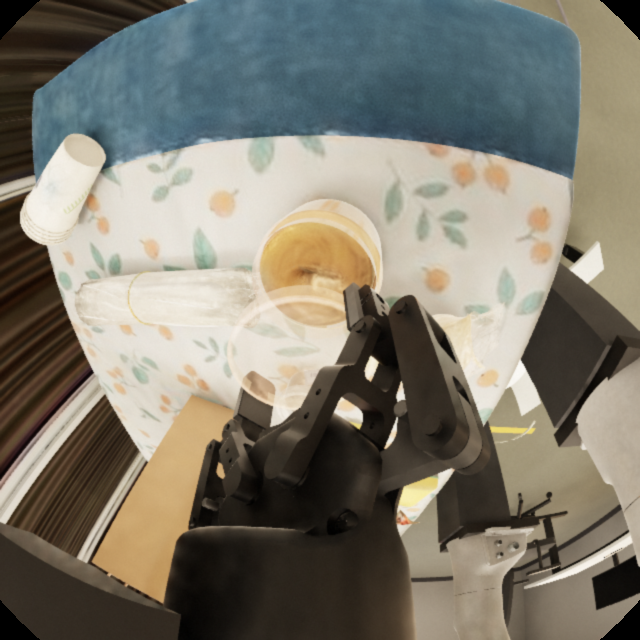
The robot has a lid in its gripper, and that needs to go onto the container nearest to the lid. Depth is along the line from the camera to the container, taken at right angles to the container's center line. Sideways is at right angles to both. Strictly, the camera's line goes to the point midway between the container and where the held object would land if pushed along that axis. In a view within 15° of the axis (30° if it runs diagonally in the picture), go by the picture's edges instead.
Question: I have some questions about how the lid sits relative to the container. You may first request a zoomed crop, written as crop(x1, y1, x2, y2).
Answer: crop(150, 190, 470, 510)
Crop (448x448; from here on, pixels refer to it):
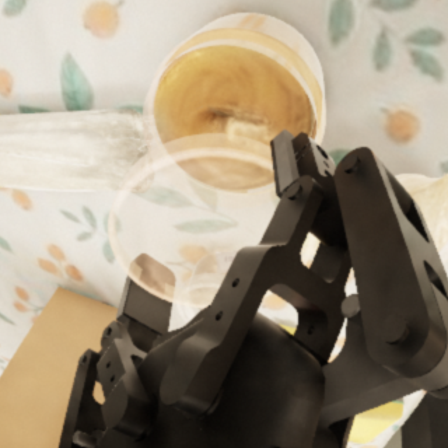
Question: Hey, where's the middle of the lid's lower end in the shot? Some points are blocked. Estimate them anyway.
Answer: (213, 225)
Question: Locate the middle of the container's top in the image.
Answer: (230, 121)
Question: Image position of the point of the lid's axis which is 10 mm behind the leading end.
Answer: (214, 241)
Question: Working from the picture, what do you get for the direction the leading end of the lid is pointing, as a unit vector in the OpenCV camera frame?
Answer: [-0.05, -0.54, 0.84]
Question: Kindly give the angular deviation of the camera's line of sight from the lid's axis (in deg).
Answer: 38.8°
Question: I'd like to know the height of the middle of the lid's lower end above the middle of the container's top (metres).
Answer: 0.035 m
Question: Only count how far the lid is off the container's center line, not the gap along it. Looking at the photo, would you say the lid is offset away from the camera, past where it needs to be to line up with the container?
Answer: Yes
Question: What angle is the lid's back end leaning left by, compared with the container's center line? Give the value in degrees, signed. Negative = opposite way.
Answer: -12.5
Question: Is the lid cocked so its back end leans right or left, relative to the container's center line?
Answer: right
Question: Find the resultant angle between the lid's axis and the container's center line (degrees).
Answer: 12.9°
